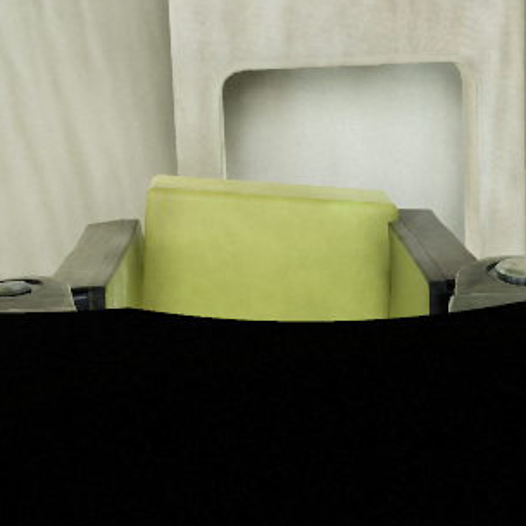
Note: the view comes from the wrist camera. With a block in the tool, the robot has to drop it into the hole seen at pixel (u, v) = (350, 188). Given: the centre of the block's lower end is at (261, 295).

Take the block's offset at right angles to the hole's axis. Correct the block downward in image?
No
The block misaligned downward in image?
Yes
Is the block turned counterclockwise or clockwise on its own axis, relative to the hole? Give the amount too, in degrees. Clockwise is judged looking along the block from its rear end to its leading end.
Clockwise, 6°
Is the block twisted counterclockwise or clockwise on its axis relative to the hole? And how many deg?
Clockwise, 6°
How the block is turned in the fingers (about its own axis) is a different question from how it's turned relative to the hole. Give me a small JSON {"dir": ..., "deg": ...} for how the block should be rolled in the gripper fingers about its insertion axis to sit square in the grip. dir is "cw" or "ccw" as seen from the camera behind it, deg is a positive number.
{"dir": "ccw", "deg": 7}
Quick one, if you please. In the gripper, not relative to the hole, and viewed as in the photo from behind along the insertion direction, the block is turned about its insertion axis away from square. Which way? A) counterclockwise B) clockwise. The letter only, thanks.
B
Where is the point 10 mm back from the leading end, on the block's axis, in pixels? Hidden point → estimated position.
(263, 317)
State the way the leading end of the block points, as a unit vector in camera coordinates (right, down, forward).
[0.06, -0.14, 0.99]
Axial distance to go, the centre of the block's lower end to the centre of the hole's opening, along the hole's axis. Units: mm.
Hard to tell when looking along the axis: about 10 to 29 mm. A side view would settle it.
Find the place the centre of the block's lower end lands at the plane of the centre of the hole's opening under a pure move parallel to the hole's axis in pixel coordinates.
(260, 250)
